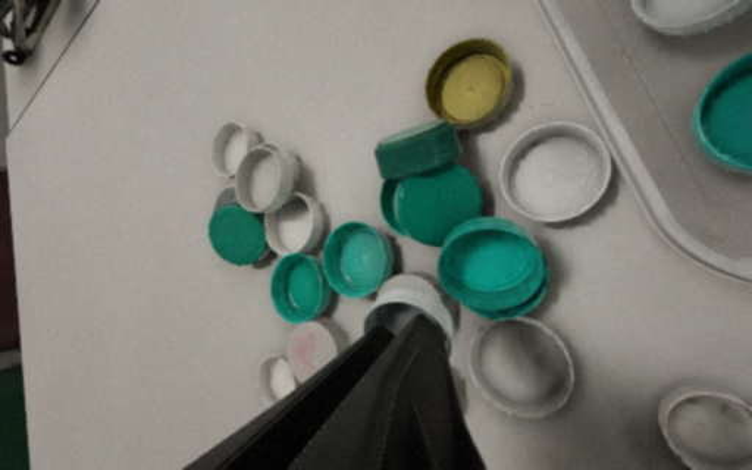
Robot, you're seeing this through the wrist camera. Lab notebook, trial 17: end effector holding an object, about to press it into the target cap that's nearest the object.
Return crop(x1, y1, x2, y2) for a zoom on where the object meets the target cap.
crop(200, 10, 620, 430)
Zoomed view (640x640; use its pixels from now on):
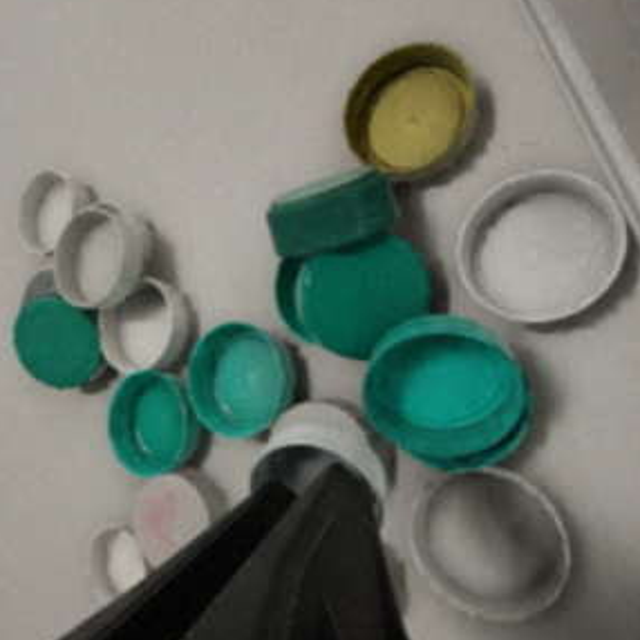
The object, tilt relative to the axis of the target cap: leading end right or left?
Right
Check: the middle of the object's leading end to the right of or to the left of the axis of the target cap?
Left
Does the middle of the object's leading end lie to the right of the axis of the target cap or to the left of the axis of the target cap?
Left
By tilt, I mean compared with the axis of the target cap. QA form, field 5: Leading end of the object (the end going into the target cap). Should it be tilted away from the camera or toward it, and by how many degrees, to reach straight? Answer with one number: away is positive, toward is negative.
-7.6°
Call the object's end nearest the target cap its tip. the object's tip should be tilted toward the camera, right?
yes
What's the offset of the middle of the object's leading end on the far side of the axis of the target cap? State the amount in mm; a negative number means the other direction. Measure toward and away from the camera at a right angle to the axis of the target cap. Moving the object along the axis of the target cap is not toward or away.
-4.6
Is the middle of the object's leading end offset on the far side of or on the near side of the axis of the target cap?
Near side
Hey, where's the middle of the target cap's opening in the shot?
(440, 399)
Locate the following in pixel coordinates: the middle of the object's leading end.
(324, 470)
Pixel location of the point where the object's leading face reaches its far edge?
(323, 518)
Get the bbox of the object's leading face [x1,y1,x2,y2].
[267, 417, 386, 519]
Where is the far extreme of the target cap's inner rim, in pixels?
(433, 454)
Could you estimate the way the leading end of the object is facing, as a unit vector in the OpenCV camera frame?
[0.33, -0.40, 0.85]
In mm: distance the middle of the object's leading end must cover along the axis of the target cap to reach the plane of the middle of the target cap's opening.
34.7 mm
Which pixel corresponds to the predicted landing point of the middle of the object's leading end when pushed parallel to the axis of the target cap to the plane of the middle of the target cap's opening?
(343, 377)
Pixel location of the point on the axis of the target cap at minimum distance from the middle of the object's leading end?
(446, 501)
